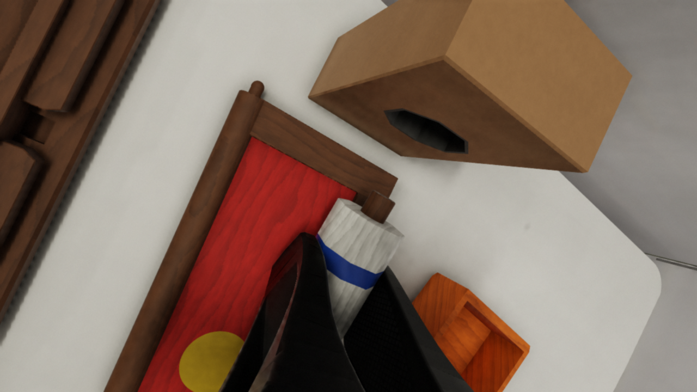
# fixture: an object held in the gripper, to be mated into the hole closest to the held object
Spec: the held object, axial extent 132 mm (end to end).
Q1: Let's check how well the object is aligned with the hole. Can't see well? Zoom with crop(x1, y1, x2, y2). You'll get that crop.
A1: crop(270, 70, 540, 340)
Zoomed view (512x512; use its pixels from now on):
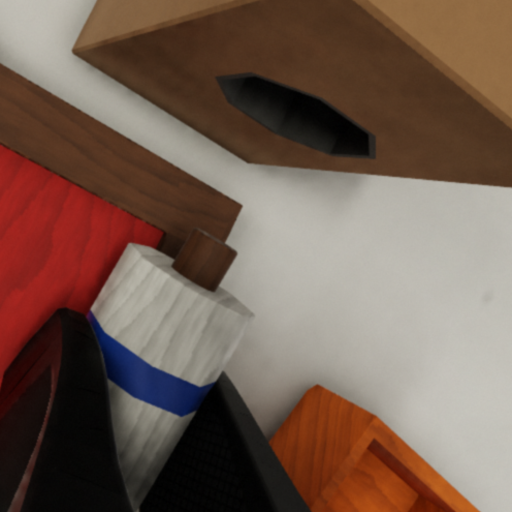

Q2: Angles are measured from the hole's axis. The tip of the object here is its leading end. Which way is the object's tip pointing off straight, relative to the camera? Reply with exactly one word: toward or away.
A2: toward

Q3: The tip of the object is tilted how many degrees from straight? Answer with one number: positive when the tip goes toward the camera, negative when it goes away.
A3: +9°

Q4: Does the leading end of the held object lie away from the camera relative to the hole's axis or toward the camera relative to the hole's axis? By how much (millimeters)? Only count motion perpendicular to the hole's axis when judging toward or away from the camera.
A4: Away, 3.5 mm

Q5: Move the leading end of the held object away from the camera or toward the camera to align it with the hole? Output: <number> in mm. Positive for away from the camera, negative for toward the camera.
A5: -3.5

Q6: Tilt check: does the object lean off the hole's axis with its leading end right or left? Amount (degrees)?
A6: Right, 5°

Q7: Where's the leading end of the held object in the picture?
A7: x=216, y=239

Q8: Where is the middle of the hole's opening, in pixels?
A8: x=295, y=118

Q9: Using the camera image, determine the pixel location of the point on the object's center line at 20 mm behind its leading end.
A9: x=158, y=336

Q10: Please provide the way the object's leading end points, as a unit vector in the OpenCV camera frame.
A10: [0.50, -0.86, -0.11]

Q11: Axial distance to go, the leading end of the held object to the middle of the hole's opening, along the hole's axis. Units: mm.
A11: 24.5 mm

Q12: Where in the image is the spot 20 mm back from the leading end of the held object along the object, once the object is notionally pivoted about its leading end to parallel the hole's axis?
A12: x=165, y=342

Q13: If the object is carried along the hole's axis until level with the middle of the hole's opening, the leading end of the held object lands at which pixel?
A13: x=277, y=115
